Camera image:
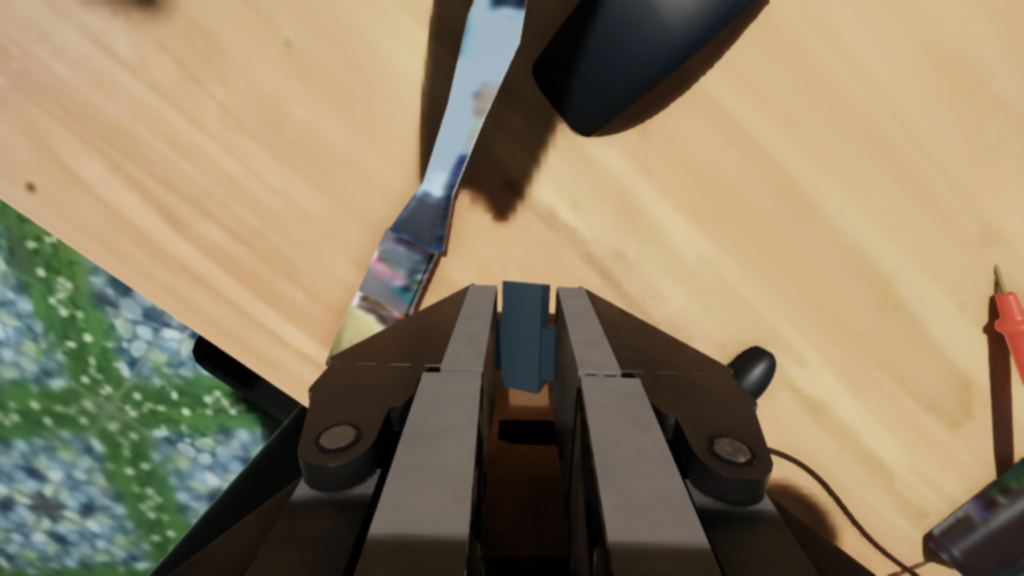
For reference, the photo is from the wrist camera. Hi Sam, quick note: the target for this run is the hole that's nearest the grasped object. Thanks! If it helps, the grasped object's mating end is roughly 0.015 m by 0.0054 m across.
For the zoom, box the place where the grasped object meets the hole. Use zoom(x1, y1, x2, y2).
zoom(370, 240, 680, 550)
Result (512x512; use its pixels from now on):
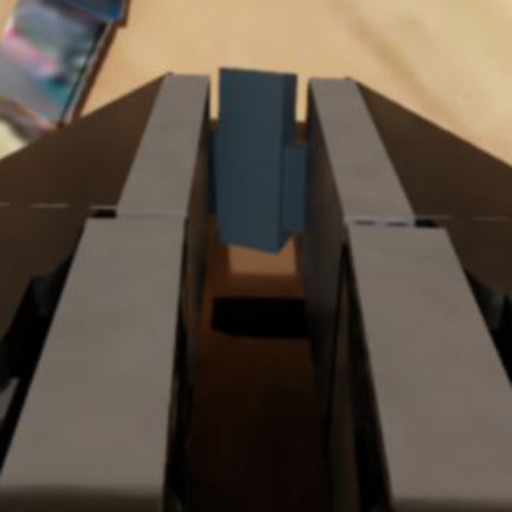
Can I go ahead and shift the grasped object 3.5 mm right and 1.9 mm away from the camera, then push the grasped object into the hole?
No. Swing the grasped object's back end 7 degrees towards the camera, pivoting on its leading end. Twist it 24 degrees counterclockwise, as seen from its back end. Then make that move, and guide it straight in.
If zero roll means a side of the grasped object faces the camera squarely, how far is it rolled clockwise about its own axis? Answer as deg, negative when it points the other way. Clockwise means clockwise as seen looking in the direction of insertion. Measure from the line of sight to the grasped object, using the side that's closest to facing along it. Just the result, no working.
+23
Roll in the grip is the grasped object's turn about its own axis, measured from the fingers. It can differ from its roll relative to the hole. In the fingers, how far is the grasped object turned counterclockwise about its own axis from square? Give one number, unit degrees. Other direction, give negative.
-24
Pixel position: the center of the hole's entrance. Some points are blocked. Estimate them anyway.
(276, 317)
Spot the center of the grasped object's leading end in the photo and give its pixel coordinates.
(254, 240)
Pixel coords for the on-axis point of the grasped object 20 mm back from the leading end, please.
(258, 98)
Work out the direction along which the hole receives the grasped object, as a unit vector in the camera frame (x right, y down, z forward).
[-0.01, 0.95, 0.30]
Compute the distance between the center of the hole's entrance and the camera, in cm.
10.6 cm
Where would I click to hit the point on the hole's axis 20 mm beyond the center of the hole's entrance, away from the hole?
(281, 193)
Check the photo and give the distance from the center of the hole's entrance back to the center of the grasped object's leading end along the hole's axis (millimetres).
13.6 mm
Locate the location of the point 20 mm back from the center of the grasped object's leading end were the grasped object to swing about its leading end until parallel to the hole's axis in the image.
(257, 103)
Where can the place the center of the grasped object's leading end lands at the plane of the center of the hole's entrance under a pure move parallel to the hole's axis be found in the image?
(252, 324)
